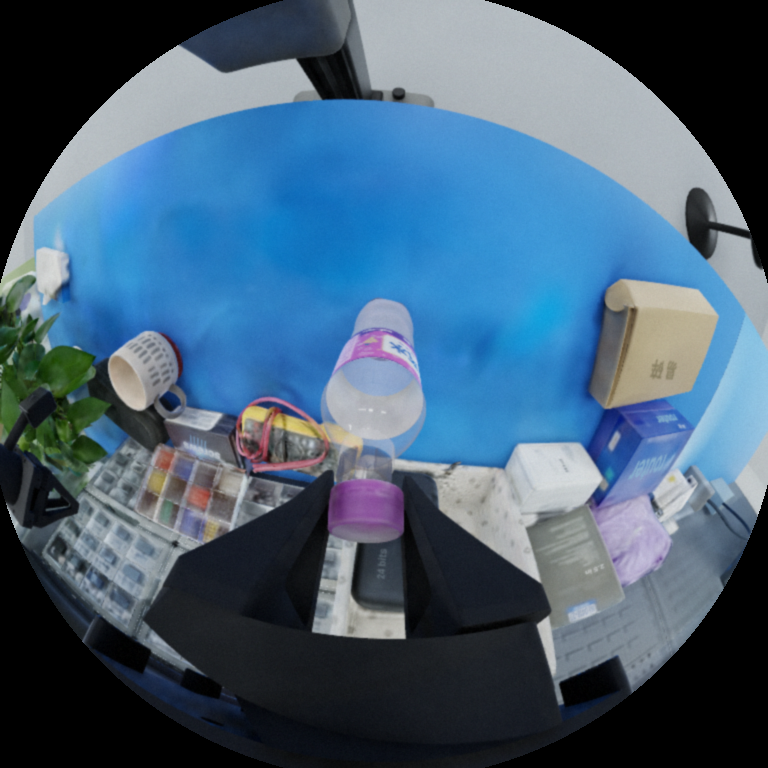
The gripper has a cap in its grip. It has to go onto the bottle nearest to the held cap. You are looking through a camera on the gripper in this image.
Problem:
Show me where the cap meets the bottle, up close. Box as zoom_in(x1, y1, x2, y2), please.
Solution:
zoom_in(330, 430, 460, 560)
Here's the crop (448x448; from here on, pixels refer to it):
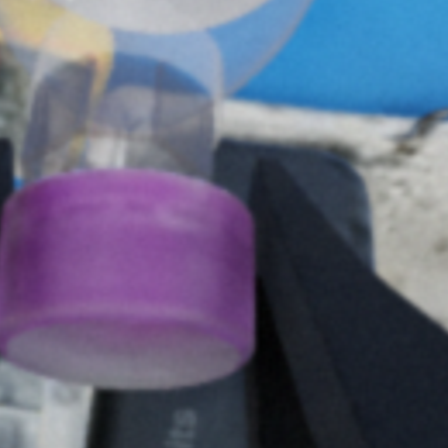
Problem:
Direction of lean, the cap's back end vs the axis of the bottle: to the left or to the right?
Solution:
Right
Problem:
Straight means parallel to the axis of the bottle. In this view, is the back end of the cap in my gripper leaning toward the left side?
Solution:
No
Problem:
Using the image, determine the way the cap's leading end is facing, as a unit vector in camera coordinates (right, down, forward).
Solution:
[0.00, -0.66, 0.75]
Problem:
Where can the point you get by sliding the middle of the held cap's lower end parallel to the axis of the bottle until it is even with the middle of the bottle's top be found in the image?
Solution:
(130,193)
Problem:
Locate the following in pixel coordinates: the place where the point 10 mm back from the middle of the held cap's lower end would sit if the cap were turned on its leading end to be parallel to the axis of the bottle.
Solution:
(119,295)
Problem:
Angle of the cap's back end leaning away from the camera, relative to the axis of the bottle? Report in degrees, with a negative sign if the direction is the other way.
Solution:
+11
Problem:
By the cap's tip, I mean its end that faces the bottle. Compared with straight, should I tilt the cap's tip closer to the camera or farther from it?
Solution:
Farther from the camera.
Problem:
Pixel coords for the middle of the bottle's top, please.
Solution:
(114,192)
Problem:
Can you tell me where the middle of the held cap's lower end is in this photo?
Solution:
(127,226)
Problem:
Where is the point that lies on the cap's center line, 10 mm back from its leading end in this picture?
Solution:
(124,302)
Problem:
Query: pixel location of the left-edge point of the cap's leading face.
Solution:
(0,216)
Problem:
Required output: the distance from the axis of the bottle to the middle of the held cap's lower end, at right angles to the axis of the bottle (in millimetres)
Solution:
2.0
